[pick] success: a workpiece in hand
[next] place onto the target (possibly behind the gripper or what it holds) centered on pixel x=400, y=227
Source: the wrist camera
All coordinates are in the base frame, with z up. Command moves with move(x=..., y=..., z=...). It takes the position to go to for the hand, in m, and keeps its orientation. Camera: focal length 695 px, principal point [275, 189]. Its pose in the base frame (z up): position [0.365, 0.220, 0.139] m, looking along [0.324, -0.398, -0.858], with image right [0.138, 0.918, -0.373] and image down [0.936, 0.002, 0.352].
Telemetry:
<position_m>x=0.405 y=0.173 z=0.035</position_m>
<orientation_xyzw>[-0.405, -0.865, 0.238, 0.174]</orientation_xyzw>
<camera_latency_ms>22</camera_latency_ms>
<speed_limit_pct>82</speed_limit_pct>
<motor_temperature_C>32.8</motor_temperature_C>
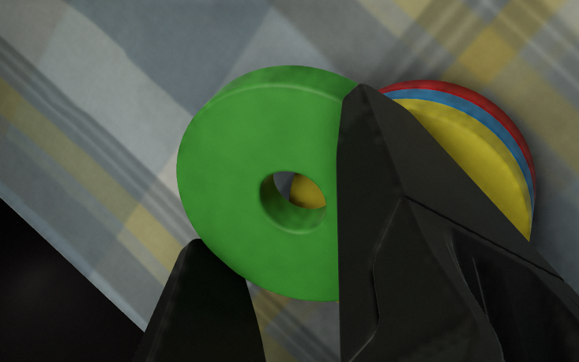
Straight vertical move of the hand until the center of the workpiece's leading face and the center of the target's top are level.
move(x=0.405, y=0.173, z=0.030)
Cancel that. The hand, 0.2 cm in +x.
move(x=0.407, y=0.173, z=0.035)
